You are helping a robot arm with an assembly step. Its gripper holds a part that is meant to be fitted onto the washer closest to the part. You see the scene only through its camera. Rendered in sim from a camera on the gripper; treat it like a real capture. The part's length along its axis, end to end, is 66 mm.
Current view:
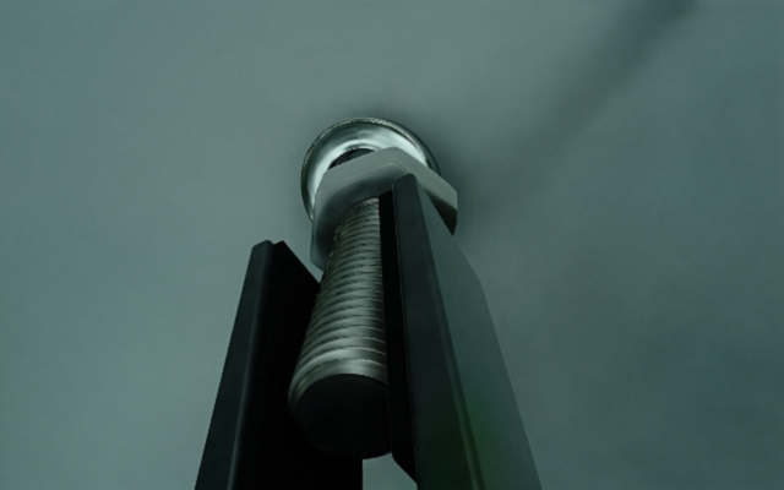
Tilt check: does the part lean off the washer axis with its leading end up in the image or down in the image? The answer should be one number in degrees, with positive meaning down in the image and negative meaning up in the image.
-9

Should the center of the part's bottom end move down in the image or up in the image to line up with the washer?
Up

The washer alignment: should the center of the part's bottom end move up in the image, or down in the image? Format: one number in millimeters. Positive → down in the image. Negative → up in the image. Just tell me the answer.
-0.8

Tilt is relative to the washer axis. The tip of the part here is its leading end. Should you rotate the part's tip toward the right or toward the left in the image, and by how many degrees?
Toward the right, 15°

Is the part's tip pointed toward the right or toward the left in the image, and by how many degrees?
Toward the left, 15°

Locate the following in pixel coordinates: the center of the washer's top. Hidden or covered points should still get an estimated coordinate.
(366, 191)

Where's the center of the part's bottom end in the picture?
(385, 214)

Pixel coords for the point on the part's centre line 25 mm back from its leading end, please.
(376, 270)

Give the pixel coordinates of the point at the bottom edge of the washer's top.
(367, 261)

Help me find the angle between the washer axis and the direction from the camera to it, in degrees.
25

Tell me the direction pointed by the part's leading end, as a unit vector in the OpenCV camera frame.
[0.06, -0.47, 0.88]

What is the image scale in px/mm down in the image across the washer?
3.9

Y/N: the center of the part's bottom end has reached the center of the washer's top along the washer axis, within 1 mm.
No

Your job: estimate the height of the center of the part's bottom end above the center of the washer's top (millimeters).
14.6

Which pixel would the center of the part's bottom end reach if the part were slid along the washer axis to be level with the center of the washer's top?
(405, 198)

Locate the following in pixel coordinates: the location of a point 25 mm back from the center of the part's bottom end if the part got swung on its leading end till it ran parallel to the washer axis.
(343, 249)

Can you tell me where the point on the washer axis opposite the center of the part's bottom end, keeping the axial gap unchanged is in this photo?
(343, 207)

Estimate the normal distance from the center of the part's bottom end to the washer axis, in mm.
10.2
